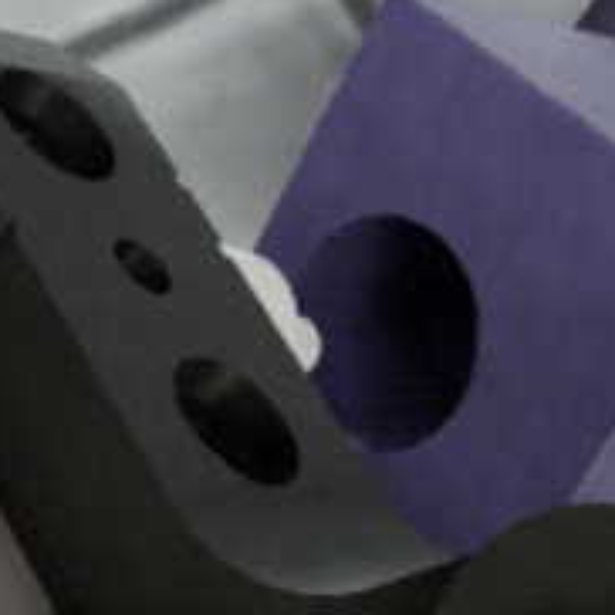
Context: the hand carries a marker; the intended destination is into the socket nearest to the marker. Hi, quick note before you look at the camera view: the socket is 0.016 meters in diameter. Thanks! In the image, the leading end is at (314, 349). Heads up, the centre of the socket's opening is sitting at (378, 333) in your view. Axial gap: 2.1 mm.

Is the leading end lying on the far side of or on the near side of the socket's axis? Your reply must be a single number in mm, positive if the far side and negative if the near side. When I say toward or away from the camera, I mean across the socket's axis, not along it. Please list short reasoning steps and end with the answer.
Leading end at (314, 349), socket at (378, 333)
Gap along the axis ≈ 2.1 mm
Pushed straight in, it lands at (334, 349)
Its miss has a component of 44.2 px to the far side
Scale that way ≈ 11.66 px/mm
Offset = 44.2 / 11.66 = 3.8 mm
Answer: 3.8
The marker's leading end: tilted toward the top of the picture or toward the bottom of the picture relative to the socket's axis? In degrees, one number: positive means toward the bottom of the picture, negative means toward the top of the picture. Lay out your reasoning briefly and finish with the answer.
Leading end at (314, 349)
10 mm back along its center line: (219, 335)
If it were straight, that would be at (216, 347)
The difference has a component of 12.1 px toward the top of the picture
At about 15.66 px/mm, that's 12.1 / 15.66 = 0.8 mm
Its rear end leans asin(0.8 / 10) = 5° that way, so its leading end points toward the bottom of the picture
Answer: 5
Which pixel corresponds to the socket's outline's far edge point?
(286, 331)
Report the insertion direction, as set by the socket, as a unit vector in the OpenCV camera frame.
[0.65, 0.02, 0.76]
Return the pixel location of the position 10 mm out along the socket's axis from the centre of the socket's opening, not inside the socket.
(283, 330)
